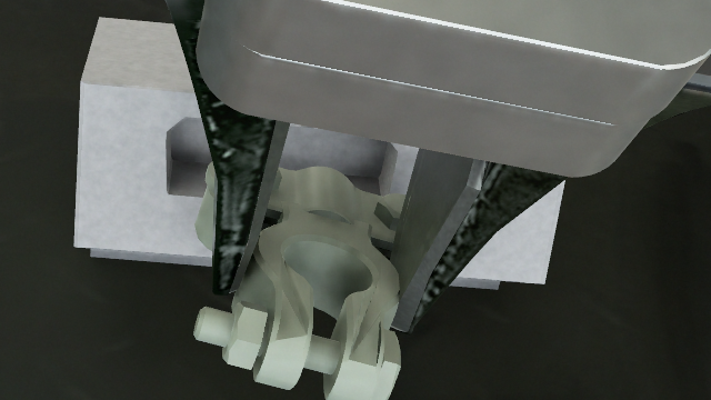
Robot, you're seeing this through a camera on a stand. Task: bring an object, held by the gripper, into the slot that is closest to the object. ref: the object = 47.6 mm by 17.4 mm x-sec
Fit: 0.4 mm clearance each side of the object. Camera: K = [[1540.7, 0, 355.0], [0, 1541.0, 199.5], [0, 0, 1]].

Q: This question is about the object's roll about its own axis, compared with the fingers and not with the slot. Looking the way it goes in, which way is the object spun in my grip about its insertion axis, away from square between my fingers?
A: Clockwise

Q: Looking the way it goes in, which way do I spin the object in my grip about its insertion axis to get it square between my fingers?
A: Counterclockwise

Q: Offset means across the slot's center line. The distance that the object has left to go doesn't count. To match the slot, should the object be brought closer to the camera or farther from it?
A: Closer

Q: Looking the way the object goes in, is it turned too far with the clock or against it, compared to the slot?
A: With it

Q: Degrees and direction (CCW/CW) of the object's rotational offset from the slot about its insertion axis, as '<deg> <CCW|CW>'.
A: 12 CW

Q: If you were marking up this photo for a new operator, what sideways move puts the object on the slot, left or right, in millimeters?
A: Left, 7 mm

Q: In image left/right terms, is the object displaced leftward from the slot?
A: No
